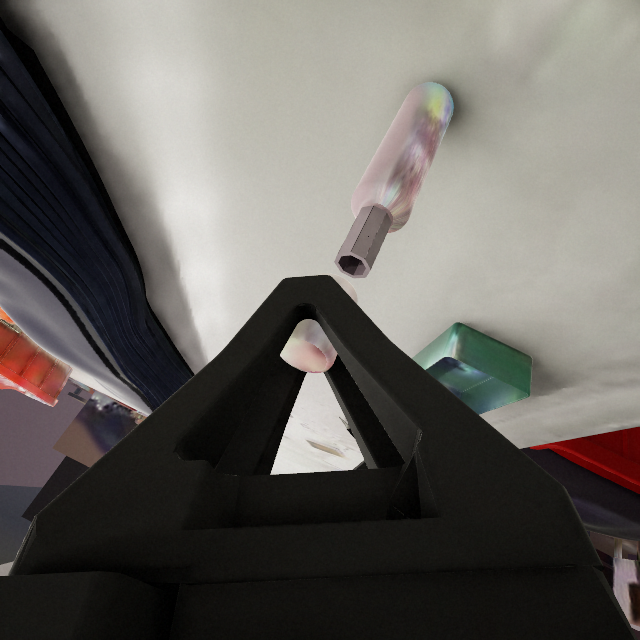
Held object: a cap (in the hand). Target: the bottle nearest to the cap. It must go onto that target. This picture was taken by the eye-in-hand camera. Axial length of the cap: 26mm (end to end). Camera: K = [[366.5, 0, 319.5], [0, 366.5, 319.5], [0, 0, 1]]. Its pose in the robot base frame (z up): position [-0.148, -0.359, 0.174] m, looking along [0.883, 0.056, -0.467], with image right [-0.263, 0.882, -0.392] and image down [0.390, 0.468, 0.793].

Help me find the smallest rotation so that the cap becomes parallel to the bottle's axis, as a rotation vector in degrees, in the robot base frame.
[0, 12, 0]
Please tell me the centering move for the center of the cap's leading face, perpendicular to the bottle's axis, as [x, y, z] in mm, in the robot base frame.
[-0.3, 1.7, 0.0]
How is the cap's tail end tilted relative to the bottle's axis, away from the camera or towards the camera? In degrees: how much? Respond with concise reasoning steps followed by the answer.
If it were straight, the cap would be seen about 57° from end-on
It's seen about 46° from end-on
Its tail end leans 57 - 46 = 11° towards the camera, so its leading end points away from the camera
Answer: towards, 11°
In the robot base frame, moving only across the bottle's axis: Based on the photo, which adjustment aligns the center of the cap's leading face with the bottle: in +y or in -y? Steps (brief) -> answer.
Move right ≈ 1.7 mm, along [-0.07, 1.00, 0.00]
Move away from the camera ≈ -0.1 mm, along [1.00, 0.07, 0.00]
y: 1.7 × 1.0 + -0.1 × 0.07 = 1.7 mm
Answer: +y
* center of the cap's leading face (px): (333, 292)
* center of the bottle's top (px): (352, 265)
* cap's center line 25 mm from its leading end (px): (304, 352)
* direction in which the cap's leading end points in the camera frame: [0.33, -0.69, 0.64]
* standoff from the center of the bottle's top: 12.6 mm
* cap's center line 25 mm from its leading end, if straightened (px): (299, 360)
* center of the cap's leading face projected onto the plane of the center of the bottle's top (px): (347, 263)
